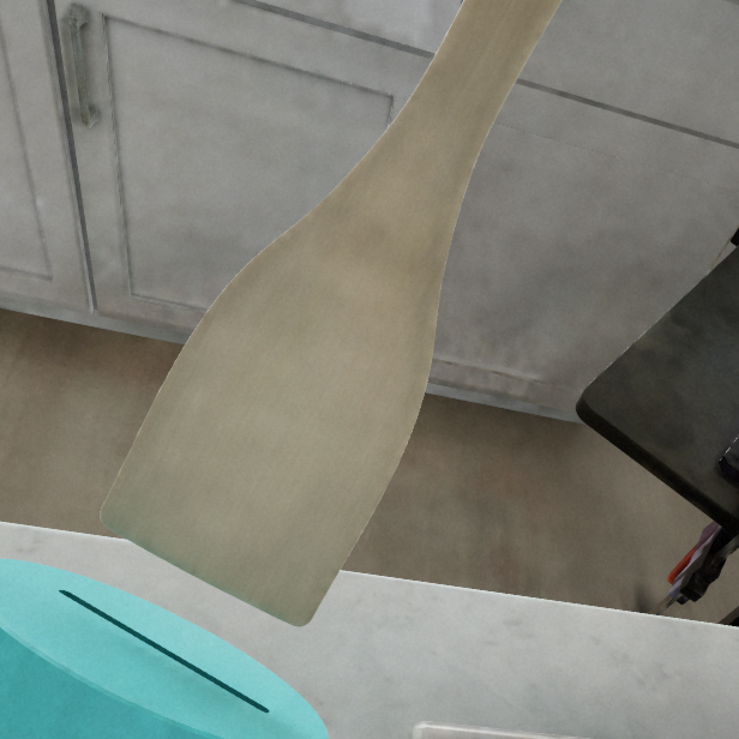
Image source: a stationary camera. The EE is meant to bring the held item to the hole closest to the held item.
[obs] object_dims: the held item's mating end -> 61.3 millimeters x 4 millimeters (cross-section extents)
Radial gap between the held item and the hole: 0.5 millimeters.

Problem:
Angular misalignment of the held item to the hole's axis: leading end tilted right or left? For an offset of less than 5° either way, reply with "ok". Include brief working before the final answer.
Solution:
Leading end at x=200, y=579
50 mm back along its center line: x=292, y=410
If it were straight, that would be at x=295, y=411
The difference has a component of 3.4 px left
At about 4.03 px/mm, that's 3.4 / 4.03 = 0.8 mm
Its tail end leans asin(0.8 / 50) = 1° that way, so its leading end points right
Answer: ok
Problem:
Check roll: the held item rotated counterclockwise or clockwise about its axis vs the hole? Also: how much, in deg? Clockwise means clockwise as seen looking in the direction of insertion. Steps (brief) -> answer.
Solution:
Across its leading end, its midline runs from x=104, y=529 to x=293, y=628
Matched to the hole, that would run from x=111, y=529 to x=290, y=630
So it's rolled about 10° counterclockwise
Answer: counterclockwise, 10°
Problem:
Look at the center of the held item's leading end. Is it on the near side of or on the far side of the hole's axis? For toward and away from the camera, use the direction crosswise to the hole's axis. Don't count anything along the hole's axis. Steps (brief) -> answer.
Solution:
Leading end at x=200, y=579, hole at x=164, y=650
Gap along the axis ≈ 19.8 mm
Pushed straight in, it lands at x=163, y=645
Its miss has a component of 4.6 px to the far side
Scale that way ≈ 0.96 px/mm
Offset = 4.6 / 0.96 = 4.8 mm
Answer: far side
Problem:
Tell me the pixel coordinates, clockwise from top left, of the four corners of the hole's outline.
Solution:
x=55, y=589, x=65, y=589, x=271, y=710, x=266, y=713
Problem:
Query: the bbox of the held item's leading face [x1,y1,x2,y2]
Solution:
[102, 529, 293, 629]
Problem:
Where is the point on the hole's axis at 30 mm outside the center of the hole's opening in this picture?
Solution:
x=221, y=548
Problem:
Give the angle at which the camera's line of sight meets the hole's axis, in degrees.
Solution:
76°
